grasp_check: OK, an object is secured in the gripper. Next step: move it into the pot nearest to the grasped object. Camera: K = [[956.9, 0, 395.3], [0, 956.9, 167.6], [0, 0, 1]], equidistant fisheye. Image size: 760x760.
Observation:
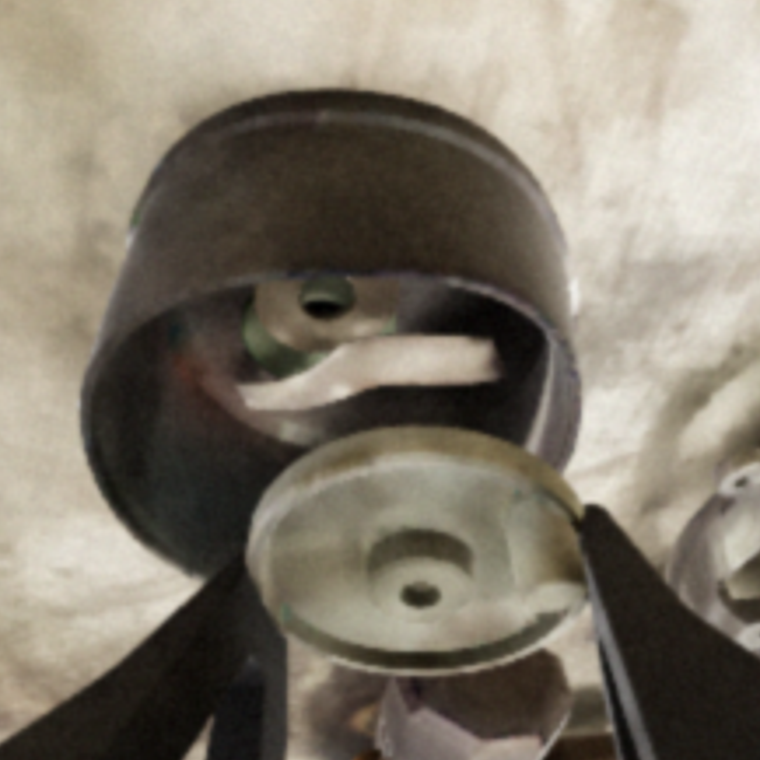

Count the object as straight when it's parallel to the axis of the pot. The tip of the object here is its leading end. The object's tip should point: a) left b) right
a

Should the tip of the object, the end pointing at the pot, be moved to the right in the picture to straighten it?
No

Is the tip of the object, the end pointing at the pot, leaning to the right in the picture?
Yes

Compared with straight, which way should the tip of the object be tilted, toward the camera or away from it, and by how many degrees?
Toward the camera, 5°

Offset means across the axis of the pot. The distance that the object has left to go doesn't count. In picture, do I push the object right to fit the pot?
No

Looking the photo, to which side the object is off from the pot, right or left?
Right

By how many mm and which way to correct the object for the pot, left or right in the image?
9.9 mm left
